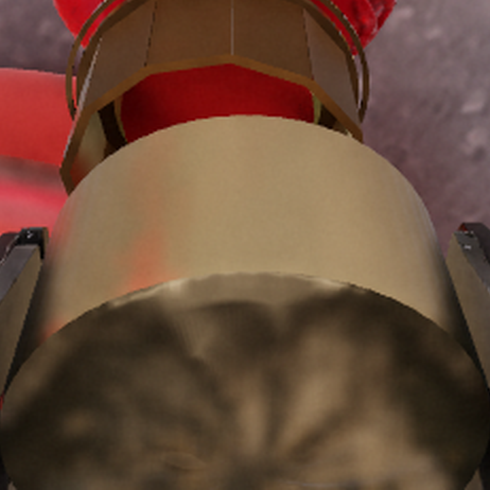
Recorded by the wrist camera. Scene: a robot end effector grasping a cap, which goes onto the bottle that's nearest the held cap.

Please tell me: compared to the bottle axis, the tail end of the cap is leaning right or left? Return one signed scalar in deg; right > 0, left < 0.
0
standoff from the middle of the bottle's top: 12 mm
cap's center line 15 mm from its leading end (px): [245, 381]
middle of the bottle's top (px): [217, 182]
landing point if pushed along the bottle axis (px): [242, 195]
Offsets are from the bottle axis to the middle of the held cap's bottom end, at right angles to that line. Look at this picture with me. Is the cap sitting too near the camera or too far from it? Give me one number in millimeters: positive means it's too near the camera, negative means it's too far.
-2 mm
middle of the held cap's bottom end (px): [243, 267]
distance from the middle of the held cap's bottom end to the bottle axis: 4 mm
